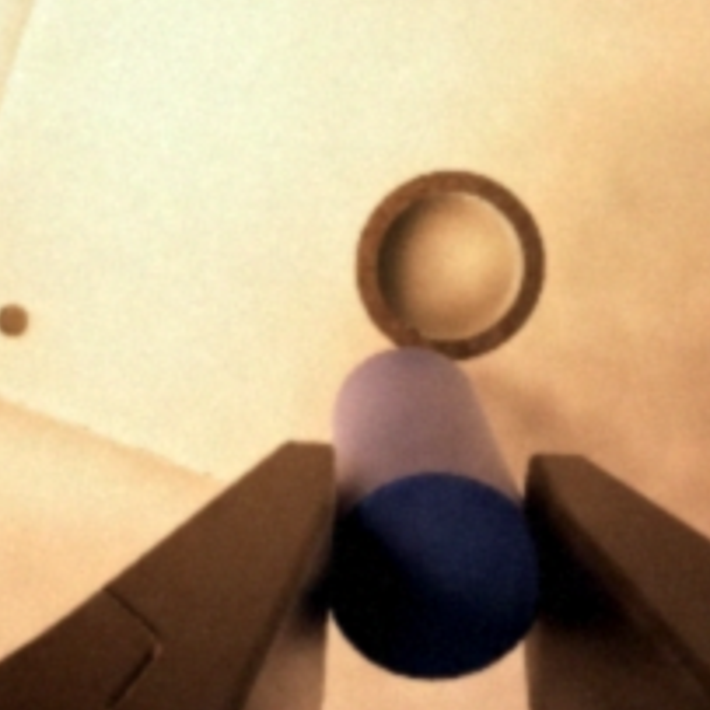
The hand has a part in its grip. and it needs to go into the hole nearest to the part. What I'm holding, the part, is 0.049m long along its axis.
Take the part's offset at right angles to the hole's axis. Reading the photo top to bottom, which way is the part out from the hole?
Toward the bottom
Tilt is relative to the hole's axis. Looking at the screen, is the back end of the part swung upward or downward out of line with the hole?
downward
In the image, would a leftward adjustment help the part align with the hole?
No
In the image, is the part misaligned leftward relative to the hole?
Yes
